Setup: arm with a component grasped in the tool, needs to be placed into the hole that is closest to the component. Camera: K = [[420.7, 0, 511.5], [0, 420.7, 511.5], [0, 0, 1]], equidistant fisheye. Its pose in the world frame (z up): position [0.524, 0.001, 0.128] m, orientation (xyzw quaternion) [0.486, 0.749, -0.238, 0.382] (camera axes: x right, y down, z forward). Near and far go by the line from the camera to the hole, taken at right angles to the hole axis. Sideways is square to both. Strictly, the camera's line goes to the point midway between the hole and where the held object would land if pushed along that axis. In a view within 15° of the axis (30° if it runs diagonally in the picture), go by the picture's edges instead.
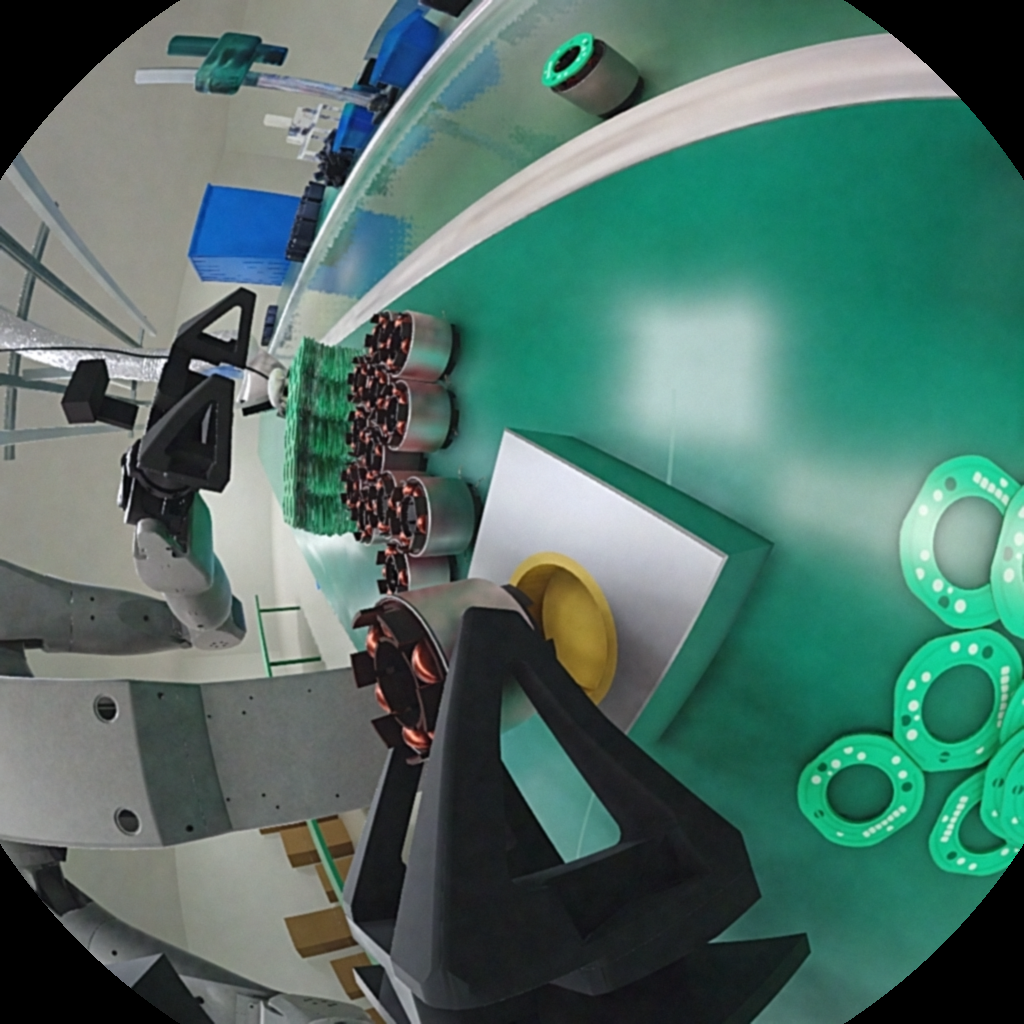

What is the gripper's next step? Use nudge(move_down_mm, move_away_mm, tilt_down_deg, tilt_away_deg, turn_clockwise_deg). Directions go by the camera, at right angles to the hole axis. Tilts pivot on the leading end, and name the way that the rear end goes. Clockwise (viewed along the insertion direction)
nudge(-0.1, 3.2, -5, 5, 0)
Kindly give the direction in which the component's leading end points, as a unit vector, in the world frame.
[0.00, -0.13, -0.99]
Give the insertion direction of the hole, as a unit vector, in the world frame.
[0.00, 0.00, -1.00]
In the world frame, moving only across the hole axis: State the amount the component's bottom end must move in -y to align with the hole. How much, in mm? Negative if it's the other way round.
2.2
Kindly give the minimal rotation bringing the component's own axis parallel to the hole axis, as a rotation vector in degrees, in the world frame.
[7, 0, 0]
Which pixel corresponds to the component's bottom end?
[505, 647]
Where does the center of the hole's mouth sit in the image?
[552, 635]
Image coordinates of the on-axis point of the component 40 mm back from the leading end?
[385, 687]
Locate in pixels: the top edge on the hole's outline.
[533, 566]
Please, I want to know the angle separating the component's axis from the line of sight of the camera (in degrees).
52°
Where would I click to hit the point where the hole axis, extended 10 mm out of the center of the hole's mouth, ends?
[528, 641]
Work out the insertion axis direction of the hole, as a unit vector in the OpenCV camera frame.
[0.80, -0.01, 0.60]
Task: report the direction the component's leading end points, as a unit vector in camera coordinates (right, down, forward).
[0.73, -0.07, 0.68]
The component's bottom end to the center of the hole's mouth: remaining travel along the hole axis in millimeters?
21.1 mm
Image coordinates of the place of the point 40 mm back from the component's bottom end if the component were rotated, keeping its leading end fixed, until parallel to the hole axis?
[377, 673]
